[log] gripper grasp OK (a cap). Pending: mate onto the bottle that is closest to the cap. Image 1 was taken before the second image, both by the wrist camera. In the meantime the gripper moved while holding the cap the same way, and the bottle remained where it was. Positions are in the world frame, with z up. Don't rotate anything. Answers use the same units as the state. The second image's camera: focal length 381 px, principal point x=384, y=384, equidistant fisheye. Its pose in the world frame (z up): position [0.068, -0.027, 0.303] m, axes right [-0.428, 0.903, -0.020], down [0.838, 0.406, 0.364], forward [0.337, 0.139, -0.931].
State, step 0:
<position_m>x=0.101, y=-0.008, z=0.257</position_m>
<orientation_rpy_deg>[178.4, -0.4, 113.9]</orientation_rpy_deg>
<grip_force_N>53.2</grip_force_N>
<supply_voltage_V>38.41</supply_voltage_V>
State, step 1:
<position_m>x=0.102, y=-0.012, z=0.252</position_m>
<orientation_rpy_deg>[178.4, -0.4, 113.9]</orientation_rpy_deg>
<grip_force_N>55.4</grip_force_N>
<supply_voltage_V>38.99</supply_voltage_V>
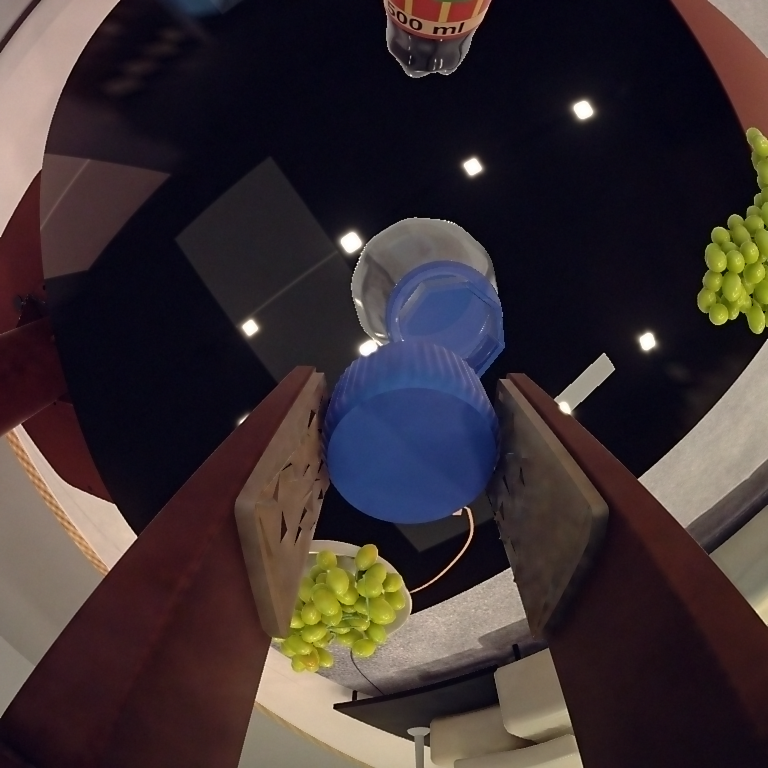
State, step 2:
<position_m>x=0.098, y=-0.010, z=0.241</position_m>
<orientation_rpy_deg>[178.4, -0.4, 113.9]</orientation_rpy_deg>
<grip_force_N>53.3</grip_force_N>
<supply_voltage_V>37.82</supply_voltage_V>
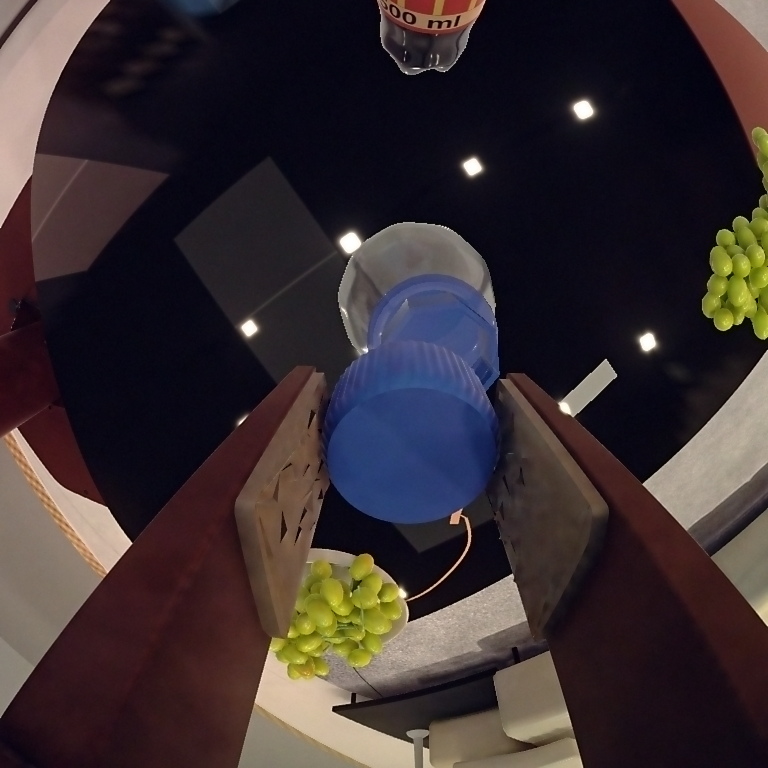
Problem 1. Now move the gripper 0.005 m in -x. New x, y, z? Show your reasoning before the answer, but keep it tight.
Now at x=0.098, y=-0.010, z=0.241
Move by x=-0.005, y=0.000, z=0.000
x: 0.098 - 0.005 = 0.093
y: -0.010 + 0.000 = -0.010
z: 0.241 + 0.000 = 0.241
Answer: x=0.093, y=-0.010, z=0.241
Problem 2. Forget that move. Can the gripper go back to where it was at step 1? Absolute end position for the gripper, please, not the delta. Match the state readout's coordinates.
x=0.102, y=-0.012, z=0.252
